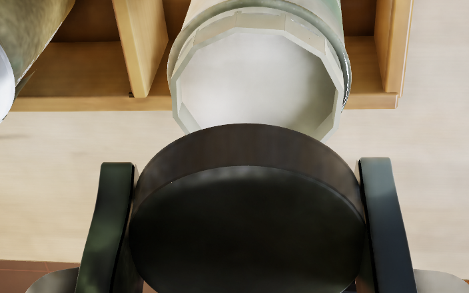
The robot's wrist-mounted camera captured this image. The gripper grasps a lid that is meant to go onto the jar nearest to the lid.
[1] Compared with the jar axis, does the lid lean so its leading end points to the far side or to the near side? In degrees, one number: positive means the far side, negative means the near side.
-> -1.5
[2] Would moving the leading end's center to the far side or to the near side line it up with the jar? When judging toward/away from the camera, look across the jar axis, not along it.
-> Near side
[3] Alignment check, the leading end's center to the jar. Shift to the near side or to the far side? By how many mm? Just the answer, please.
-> Near side, 7.5 mm
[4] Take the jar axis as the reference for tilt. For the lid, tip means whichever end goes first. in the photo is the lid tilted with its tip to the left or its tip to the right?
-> left
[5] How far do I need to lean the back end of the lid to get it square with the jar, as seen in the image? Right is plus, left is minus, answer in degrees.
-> -3.7°
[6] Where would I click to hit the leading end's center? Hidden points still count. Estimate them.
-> (247,210)
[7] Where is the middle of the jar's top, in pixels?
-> (255,104)
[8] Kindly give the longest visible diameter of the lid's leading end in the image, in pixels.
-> 228 px
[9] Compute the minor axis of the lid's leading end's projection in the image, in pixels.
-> 156 px
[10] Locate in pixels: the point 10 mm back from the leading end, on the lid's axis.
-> (246,245)
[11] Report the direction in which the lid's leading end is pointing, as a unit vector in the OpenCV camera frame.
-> [0.03, -0.66, 0.75]
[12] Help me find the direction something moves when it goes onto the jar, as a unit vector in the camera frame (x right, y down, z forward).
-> [0.09, -0.63, 0.77]
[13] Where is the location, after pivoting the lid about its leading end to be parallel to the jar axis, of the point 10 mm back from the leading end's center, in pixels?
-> (243,244)
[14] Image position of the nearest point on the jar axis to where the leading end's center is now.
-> (246,185)
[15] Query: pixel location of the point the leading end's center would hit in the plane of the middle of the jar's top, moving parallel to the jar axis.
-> (255,128)
